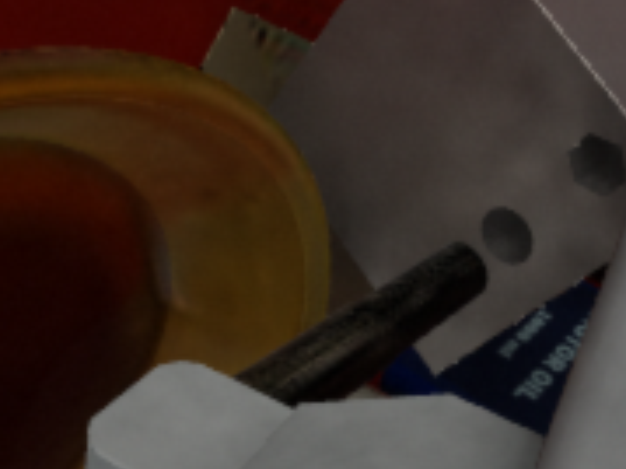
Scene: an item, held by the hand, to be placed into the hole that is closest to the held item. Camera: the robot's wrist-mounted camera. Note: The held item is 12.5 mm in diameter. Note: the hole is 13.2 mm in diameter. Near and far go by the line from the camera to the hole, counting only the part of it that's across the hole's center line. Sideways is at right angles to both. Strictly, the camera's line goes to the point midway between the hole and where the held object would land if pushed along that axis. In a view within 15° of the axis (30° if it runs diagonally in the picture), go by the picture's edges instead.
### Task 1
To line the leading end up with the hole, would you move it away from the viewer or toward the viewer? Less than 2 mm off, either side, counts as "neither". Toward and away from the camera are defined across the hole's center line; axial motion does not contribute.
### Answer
Away

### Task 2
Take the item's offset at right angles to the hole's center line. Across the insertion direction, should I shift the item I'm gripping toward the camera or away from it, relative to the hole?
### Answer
I should shift it away from the camera.

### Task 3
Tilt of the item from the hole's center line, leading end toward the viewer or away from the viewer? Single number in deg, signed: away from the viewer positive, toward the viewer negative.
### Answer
-1

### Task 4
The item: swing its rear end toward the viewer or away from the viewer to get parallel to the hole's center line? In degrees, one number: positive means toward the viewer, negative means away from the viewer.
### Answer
1
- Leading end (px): (465, 268)
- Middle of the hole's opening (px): (506, 236)
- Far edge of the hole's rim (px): (487, 248)
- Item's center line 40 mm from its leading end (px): (316, 370)
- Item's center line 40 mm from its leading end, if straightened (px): (318, 366)
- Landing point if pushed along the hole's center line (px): (520, 231)
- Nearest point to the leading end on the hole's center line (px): (451, 272)
